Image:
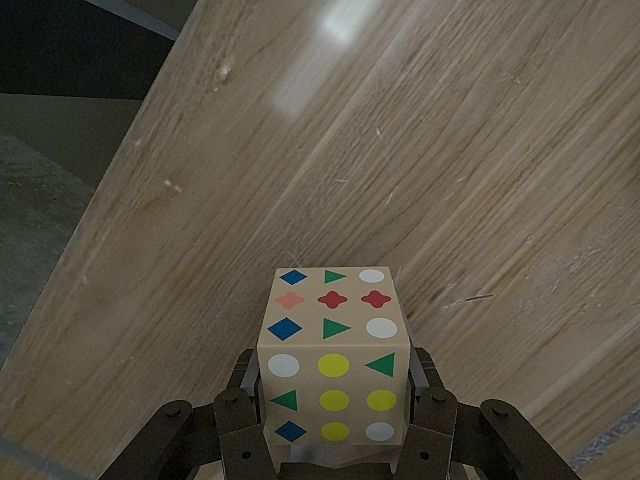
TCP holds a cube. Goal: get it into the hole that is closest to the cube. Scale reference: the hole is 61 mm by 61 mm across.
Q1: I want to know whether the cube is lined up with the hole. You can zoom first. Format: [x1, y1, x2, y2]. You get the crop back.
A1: [160, 180, 460, 480]
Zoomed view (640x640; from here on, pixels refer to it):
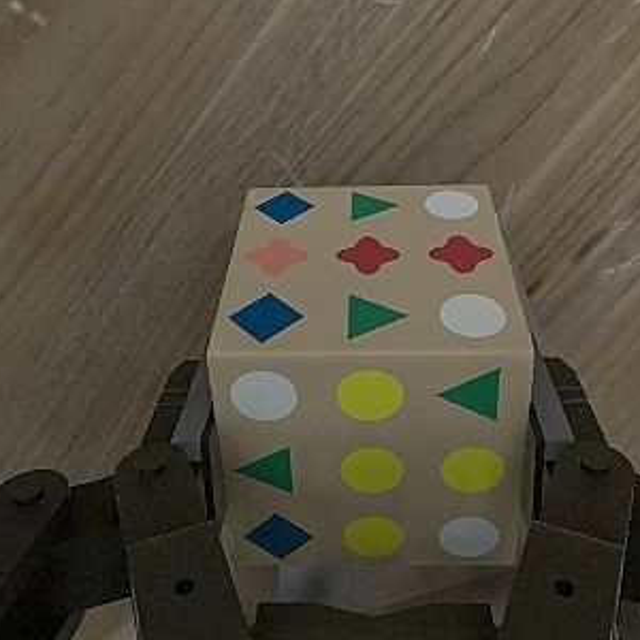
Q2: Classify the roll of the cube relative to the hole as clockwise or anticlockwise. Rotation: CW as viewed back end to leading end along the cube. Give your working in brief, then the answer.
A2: Across its leading end, its midline runs from [253, 454] to [493, 453]
Matched to the hole, that would run from [252, 457] to [492, 450]
So it's rolled about 2° clockwise
Answer: clockwise
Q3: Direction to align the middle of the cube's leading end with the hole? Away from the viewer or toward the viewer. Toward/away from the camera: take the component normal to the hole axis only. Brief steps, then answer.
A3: Leading end at [372, 453], hole at [398, 485]
Gap along the axis ≈ 14.9 mm
Pushed straight in, it lands at [395, 500]
Its miss has a component of 10.7 px toward the viewer
Scale that way ≈ 3.04 px/mm
Offset = 10.7 / 3.04 = 3.5 mm
Answer: away
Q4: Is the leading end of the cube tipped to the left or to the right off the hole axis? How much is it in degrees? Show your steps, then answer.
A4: Leading end at [372, 453]
50 mm back along its center line: [368, 281]
If it were straight, that would be at [286, 280]
The difference has a component of 71.4 px to the right
At about 4.79 px/mm, that's 71.4 / 4.79 = 14.9 mm
Its back end leans asin(14.9 / 50) = 17° that way, so its leading end points to the left
Answer: left, 17°
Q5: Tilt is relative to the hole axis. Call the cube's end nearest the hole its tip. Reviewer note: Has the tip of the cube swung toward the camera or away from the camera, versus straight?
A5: The tip has swung 13° away from the camera.
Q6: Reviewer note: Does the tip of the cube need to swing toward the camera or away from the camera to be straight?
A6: The tip needs to swing 13° toward the camera.
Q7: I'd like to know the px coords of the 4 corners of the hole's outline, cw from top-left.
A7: [293, 434], [496, 368], [547, 558], [272, 637]
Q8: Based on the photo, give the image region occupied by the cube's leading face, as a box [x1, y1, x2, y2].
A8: [235, 366, 514, 568]
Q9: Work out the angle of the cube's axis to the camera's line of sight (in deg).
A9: 41°
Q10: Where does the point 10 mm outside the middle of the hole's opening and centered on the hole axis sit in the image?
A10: [383, 455]
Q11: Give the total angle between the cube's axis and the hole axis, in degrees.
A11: 21°
